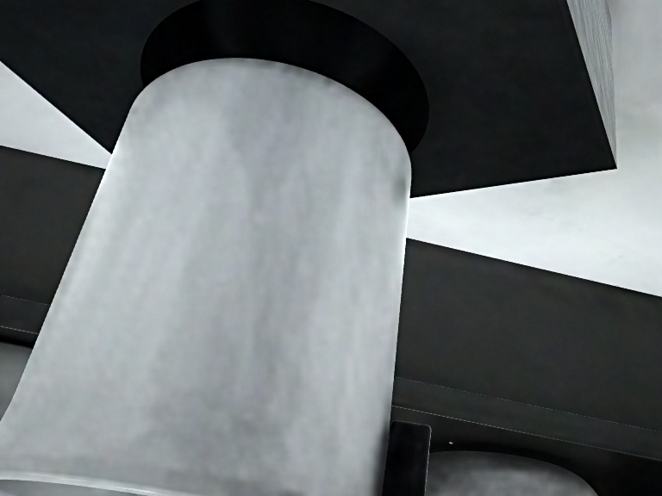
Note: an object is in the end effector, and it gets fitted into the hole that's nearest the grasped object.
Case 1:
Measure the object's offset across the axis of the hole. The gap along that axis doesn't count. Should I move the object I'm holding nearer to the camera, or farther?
I should move it farther.

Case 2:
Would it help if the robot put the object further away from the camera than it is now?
Yes

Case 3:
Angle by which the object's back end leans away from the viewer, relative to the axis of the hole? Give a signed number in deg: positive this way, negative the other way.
1
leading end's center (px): (273, 144)
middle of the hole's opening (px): (284, 104)
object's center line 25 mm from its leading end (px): (250, 240)
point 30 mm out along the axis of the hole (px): (259, 211)
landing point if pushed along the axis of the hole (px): (284, 96)
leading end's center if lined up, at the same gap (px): (273, 151)
